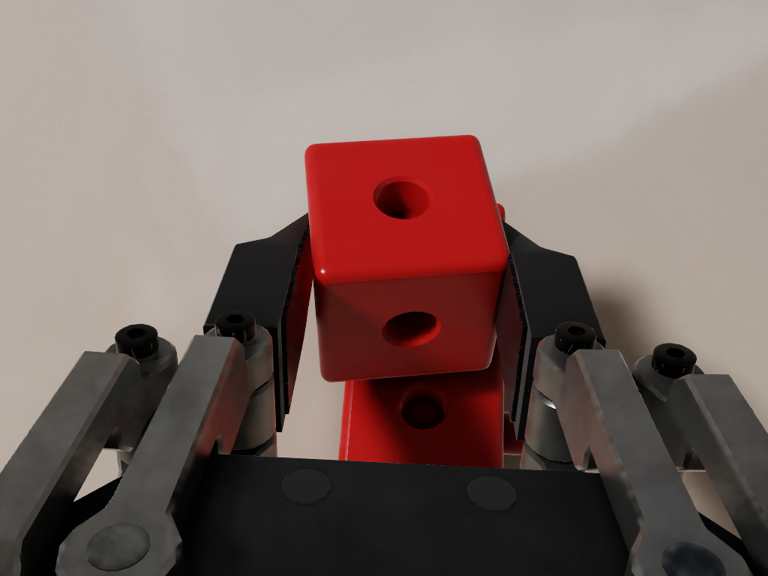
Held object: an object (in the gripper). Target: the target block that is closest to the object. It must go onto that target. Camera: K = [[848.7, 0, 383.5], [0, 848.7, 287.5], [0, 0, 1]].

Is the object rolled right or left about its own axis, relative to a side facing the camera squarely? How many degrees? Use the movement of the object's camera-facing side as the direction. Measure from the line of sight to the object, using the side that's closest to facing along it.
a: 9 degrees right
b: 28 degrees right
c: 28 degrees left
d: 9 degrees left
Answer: a

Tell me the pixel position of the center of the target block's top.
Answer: (428, 329)

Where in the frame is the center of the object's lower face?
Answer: (397, 312)

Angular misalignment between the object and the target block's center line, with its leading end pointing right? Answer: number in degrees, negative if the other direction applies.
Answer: -1

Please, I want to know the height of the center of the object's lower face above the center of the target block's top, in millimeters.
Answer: 8 mm

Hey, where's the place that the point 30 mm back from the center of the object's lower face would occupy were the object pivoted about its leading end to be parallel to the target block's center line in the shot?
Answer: (397, 248)

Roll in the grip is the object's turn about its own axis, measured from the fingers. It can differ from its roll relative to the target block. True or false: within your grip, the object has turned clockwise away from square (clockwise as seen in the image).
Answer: False

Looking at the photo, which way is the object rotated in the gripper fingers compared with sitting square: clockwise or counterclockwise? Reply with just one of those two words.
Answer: counterclockwise

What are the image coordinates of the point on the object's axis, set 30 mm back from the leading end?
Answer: (402, 215)

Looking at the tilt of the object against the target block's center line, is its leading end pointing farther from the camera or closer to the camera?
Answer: Closer

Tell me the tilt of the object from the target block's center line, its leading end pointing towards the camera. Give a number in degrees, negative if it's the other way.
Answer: 14

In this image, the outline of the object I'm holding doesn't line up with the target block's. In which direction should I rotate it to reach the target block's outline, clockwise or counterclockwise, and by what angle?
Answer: Clockwise, 10°.

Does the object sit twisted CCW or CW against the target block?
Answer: It sits twisted 10° CCW.

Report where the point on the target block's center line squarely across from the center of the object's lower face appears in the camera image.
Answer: (429, 316)

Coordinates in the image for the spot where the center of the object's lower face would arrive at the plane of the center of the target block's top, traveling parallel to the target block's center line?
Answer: (396, 326)

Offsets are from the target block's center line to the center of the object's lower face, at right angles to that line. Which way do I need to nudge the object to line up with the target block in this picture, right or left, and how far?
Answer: Right, 7 mm

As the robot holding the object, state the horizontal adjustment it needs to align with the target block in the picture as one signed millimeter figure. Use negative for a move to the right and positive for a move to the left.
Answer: -7 mm

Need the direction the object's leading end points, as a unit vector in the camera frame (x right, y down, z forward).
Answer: [-0.02, 0.63, 0.78]
